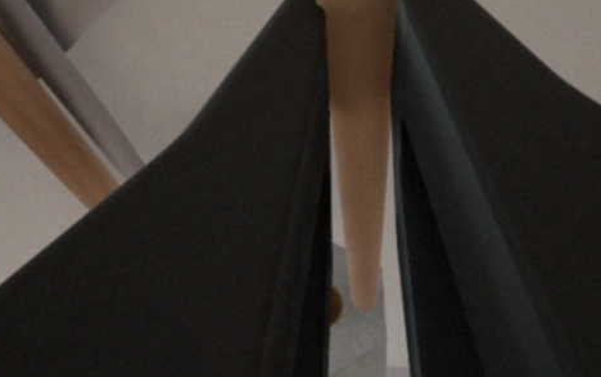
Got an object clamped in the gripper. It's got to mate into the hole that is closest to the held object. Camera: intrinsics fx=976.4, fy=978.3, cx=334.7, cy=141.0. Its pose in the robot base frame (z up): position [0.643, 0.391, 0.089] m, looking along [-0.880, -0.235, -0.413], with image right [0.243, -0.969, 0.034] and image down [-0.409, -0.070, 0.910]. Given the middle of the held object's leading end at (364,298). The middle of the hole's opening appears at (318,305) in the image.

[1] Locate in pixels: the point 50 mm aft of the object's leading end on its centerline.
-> (362,192)

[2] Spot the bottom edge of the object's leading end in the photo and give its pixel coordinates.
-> (364,311)

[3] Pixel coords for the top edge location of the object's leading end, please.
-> (364,285)

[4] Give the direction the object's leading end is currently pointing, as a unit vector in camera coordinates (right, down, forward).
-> [0.03, 0.42, 0.91]

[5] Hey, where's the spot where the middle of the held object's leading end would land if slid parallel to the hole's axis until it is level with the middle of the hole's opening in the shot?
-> (365,314)

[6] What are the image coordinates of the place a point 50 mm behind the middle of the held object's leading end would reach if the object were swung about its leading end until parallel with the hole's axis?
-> (359,194)

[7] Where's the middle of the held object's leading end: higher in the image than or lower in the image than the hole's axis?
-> Lower

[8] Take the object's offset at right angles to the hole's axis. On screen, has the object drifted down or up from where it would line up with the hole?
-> Down

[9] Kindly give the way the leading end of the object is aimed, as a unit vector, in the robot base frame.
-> [-0.96, -0.27, 0.00]

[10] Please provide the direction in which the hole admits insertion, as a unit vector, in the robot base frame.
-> [-0.96, -0.28, 0.00]

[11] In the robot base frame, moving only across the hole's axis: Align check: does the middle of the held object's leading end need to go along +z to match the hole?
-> No

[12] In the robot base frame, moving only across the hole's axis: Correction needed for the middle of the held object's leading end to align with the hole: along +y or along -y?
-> +y

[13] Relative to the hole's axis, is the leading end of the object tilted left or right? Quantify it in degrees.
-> 0°
